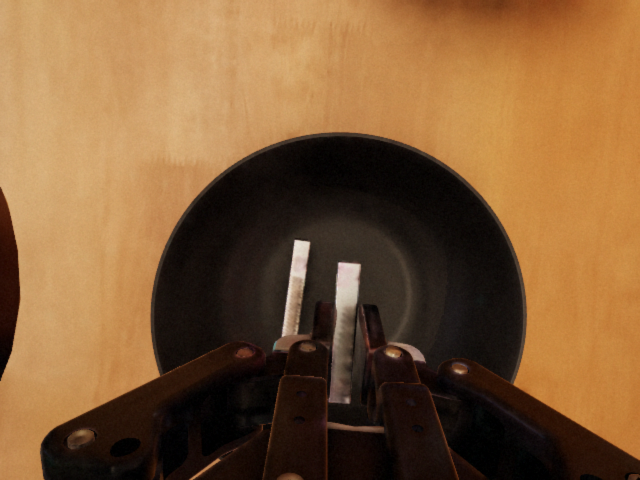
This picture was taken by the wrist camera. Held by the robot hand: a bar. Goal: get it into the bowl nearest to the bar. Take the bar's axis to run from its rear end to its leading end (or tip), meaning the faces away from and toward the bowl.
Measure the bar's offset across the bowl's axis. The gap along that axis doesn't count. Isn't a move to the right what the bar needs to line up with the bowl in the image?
No
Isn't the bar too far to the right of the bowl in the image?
Yes
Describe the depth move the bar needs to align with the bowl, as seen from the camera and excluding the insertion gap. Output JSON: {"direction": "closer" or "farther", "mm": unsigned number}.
{"direction": "farther", "mm": 1.2}
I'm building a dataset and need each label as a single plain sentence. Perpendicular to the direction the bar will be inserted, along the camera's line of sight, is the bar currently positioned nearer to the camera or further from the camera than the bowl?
It is positioned nearer to the camera.
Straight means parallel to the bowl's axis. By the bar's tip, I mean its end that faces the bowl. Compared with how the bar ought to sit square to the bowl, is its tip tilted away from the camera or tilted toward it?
Away from the camera
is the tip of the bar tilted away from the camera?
yes
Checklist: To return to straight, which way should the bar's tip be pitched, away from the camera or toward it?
The tip should be pitched 4° toward the camera.
